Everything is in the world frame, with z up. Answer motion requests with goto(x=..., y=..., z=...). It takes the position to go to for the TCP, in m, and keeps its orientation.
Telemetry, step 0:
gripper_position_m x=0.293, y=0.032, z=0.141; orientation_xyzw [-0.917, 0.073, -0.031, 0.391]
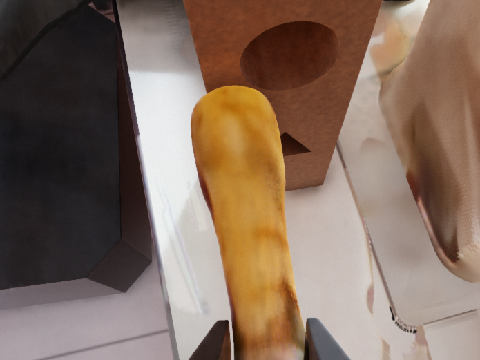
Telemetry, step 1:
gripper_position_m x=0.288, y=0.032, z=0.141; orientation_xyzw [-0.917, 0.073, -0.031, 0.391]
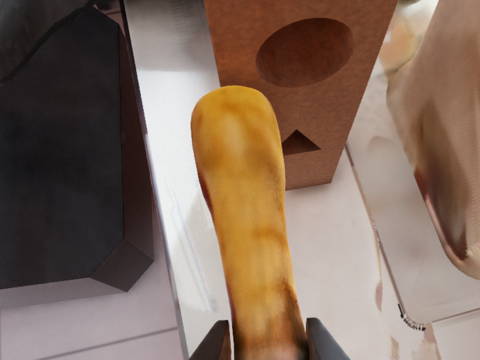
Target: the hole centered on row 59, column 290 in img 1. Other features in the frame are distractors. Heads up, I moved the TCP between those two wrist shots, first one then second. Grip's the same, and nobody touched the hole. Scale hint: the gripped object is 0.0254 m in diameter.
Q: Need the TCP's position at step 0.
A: x=0.293, y=0.032, z=0.141
